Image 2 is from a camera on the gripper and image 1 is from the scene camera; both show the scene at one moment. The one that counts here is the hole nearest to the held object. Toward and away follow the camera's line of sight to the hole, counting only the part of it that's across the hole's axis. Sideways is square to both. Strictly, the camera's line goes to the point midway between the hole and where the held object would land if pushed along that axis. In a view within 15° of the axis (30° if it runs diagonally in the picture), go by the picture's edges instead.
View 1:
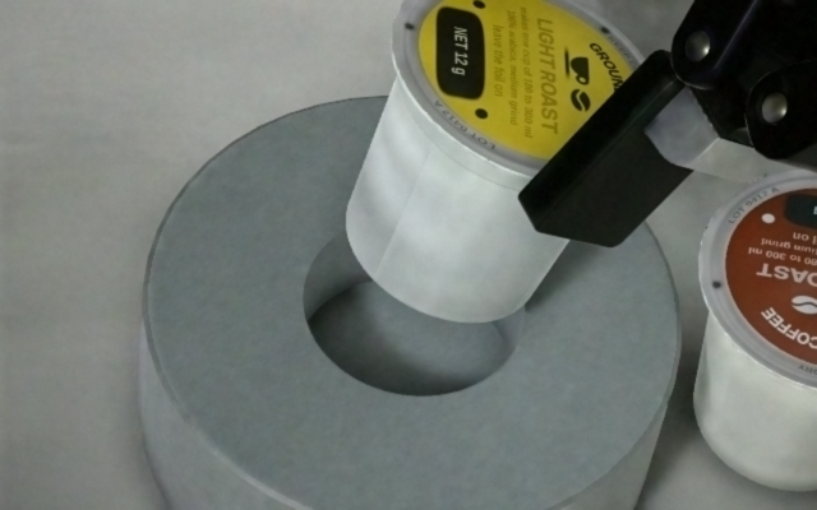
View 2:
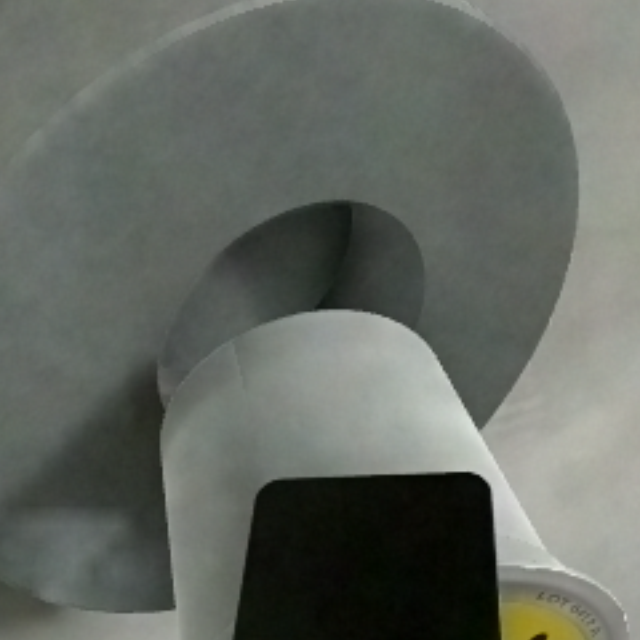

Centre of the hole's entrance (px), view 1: [414, 303]
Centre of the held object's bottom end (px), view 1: [440, 247]
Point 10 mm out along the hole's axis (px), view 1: [420, 270]
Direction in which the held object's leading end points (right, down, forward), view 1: [-0.34, 0.66, 0.67]
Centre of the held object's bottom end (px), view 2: [304, 413]
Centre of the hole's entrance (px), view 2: [300, 332]
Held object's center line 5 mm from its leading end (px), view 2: [313, 441]
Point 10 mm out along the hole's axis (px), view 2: [337, 374]
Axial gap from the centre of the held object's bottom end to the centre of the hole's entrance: 10.0 mm
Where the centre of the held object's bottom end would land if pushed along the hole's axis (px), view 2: [268, 369]
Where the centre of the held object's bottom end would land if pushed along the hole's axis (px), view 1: [434, 280]

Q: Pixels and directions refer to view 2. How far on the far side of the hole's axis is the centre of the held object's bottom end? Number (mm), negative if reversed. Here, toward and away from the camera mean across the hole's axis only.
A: 1.6

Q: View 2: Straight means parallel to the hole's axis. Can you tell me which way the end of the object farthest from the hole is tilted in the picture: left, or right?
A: Left

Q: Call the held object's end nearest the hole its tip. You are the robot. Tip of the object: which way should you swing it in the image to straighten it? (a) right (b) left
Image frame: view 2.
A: b

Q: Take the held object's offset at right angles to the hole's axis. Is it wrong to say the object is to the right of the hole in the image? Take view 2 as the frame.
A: Yes

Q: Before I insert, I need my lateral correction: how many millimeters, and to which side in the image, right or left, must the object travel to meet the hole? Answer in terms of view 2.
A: 6.4 mm, right

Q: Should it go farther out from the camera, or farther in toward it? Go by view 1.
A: Farther in toward the camera, 5.9 mm.

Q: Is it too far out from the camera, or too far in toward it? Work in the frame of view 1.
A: Too far out from the camera, 5.9 mm.

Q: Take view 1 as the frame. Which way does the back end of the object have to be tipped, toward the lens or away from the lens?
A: Toward the lens
